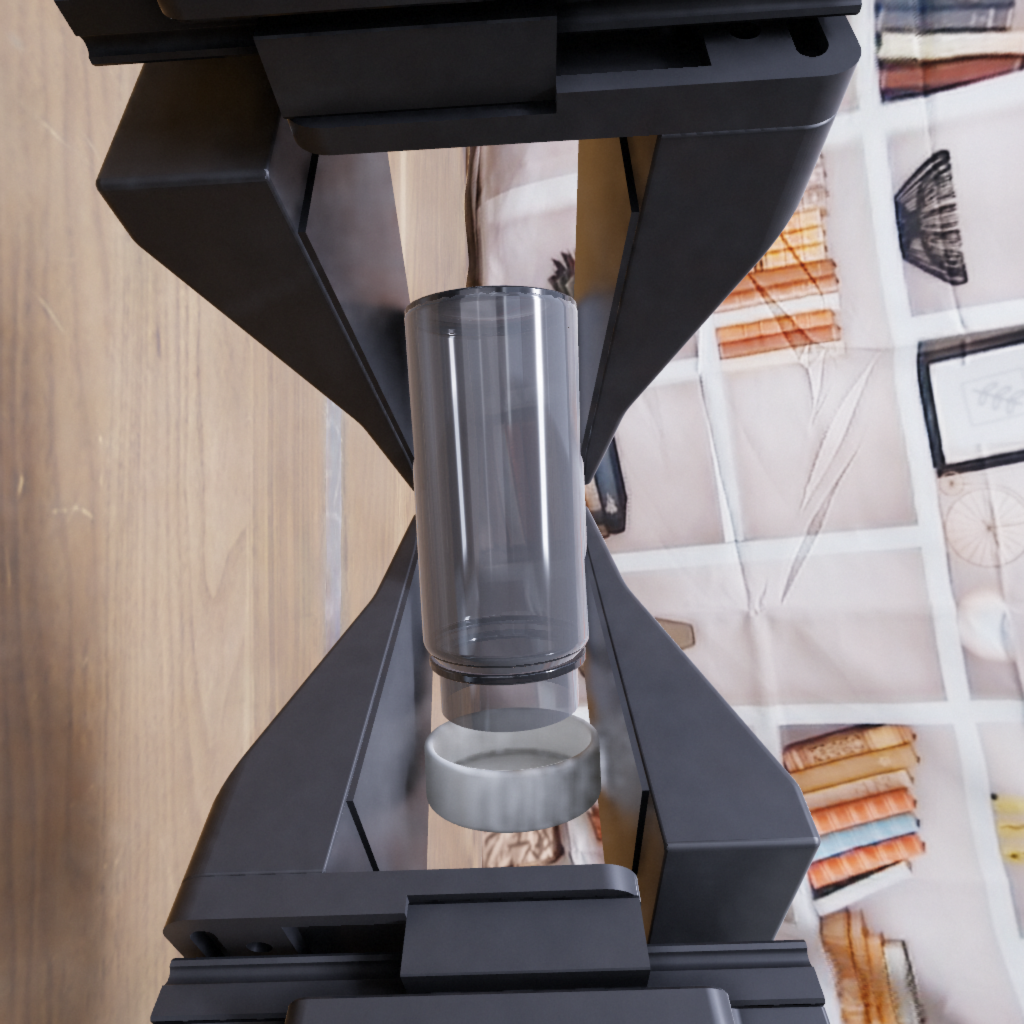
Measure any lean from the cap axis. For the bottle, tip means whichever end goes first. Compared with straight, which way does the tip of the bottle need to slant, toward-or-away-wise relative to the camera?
Toward the camera

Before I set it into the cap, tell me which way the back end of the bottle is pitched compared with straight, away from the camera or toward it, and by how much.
Toward the camera by 3°

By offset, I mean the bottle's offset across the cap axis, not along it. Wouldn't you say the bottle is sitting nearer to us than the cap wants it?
No

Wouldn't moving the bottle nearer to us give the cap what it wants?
Yes

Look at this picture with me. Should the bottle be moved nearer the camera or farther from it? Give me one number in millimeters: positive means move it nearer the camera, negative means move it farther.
+10 mm
